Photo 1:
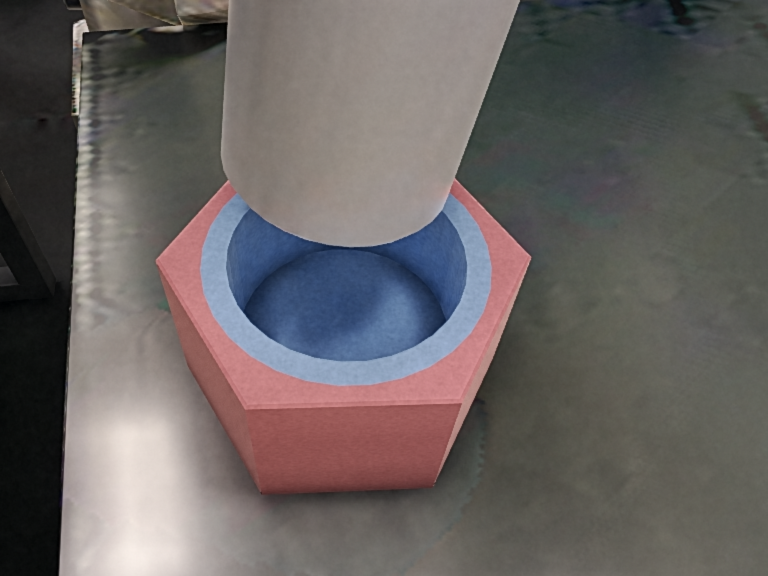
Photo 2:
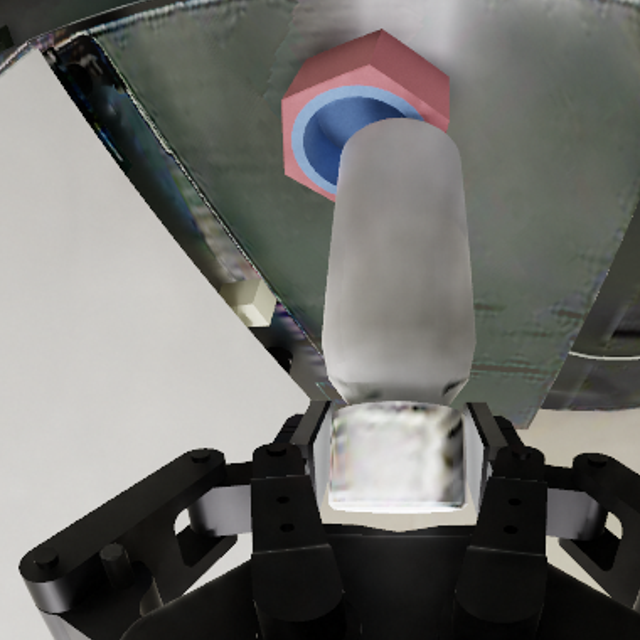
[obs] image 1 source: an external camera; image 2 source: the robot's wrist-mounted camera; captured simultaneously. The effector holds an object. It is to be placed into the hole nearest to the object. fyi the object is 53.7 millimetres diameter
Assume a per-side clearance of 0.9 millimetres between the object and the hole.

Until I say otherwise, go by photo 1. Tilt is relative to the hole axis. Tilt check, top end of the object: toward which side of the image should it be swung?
Left
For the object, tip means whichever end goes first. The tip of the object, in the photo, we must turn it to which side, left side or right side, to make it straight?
right
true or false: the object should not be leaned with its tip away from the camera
false
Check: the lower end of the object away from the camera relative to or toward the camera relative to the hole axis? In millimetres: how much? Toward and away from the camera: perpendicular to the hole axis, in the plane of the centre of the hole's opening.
away, 19 mm
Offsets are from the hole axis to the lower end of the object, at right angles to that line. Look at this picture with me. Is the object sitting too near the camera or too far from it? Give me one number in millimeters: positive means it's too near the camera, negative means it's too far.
-19 mm
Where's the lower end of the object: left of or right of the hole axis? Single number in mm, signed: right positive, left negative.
-3
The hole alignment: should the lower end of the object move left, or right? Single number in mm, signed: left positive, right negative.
-3
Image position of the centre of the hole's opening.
[348, 257]
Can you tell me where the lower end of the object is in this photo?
[336, 171]
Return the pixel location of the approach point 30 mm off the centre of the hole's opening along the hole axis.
[352, 162]
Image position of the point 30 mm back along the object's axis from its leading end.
[359, 59]
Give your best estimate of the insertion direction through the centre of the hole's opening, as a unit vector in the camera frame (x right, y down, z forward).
[-0.07, 0.59, 0.80]
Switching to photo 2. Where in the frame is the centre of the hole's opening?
[360, 147]
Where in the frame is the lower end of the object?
[400, 159]
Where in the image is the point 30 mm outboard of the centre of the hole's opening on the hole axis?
[350, 186]
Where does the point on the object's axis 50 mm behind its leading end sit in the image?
[399, 248]
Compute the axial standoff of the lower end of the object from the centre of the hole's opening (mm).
8 mm
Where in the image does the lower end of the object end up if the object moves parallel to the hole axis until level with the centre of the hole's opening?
[401, 149]
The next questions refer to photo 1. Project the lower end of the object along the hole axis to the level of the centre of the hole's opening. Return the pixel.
[335, 196]
